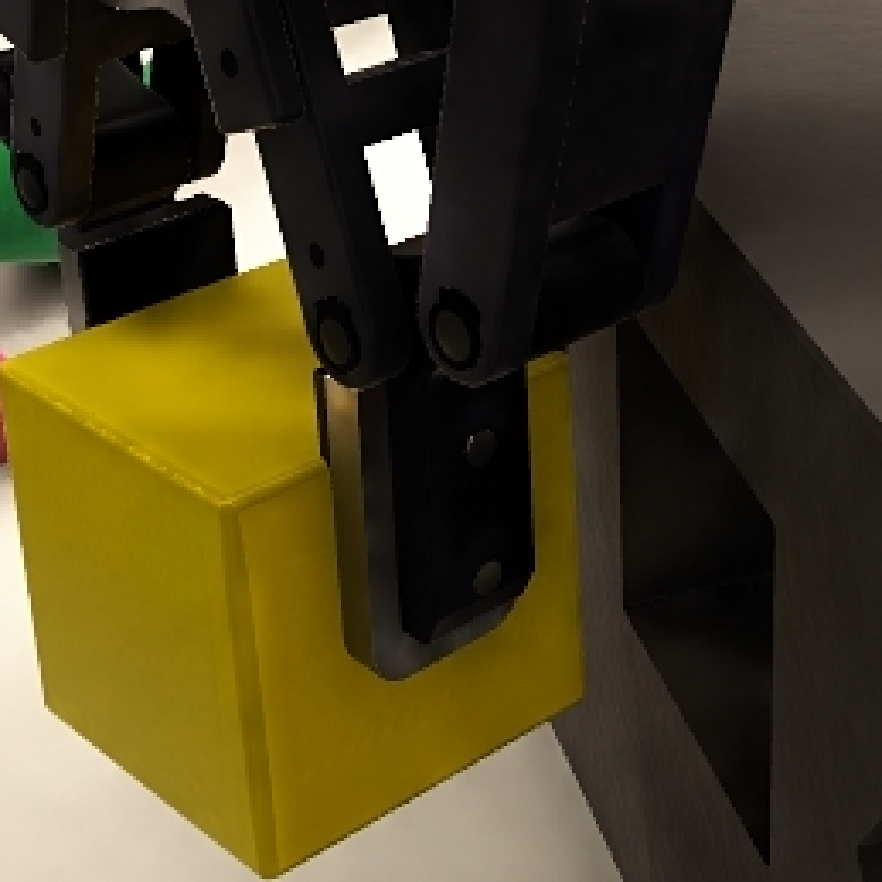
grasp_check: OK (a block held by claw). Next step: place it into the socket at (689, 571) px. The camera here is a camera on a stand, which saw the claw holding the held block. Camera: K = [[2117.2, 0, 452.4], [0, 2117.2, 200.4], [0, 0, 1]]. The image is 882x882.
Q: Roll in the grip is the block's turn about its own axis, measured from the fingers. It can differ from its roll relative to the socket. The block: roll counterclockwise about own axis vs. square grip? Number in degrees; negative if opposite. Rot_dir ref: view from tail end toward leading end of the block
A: -0.3

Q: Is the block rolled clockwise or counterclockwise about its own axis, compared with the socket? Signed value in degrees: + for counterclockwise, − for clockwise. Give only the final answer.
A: 6.2

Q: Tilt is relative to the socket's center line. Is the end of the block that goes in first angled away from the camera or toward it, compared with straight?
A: away

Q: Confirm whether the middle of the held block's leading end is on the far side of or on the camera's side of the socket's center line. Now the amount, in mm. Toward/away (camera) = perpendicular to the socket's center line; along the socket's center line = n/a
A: far side, 20.1 mm

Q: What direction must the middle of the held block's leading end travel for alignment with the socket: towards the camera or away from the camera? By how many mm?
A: towards, 20.1 mm

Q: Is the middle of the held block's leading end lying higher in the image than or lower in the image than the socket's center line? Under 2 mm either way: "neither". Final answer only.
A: higher

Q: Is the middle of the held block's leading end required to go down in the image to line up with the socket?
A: yes

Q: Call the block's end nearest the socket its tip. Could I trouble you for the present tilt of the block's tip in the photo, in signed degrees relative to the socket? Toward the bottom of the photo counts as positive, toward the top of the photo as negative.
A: -11.5°

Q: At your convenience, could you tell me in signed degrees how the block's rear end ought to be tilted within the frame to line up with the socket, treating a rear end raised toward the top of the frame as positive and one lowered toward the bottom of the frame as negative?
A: +11.5°
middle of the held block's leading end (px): (453, 465)
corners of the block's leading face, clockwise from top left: (323, 239), (579, 350), (592, 706), (349, 560)
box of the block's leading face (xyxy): [323, 239, 592, 706]
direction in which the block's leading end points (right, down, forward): [0.76, -0.28, 0.59]
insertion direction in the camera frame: [0.96, -0.18, 0.21]
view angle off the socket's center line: 73.8°
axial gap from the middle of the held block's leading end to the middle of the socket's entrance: 21.8 mm
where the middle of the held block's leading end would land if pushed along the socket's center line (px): (613, 432)
